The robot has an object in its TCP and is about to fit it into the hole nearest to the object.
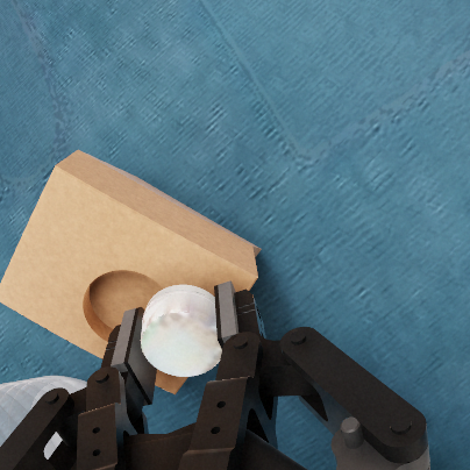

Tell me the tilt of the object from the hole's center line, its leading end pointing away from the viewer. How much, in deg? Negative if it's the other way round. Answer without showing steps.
-2.3

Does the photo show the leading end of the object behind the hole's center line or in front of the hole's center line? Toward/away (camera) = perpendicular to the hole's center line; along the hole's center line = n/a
In front

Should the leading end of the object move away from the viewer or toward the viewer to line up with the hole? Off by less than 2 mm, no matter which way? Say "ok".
Away

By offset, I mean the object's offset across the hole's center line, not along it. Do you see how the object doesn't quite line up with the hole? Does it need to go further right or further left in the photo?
It needs to go further left.

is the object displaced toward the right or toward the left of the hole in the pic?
toward the right

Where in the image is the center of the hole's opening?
[127, 310]

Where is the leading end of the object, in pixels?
[184, 318]

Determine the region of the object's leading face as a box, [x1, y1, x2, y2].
[145, 284, 223, 349]

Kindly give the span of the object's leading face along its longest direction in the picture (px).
79

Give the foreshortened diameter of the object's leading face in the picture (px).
65

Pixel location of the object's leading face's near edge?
[193, 284]

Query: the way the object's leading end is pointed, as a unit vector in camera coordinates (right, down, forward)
[0.03, -0.24, 0.97]

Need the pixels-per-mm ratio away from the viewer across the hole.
2.0

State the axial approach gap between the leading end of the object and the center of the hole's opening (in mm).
8.9

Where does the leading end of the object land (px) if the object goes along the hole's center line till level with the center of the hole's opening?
[185, 307]
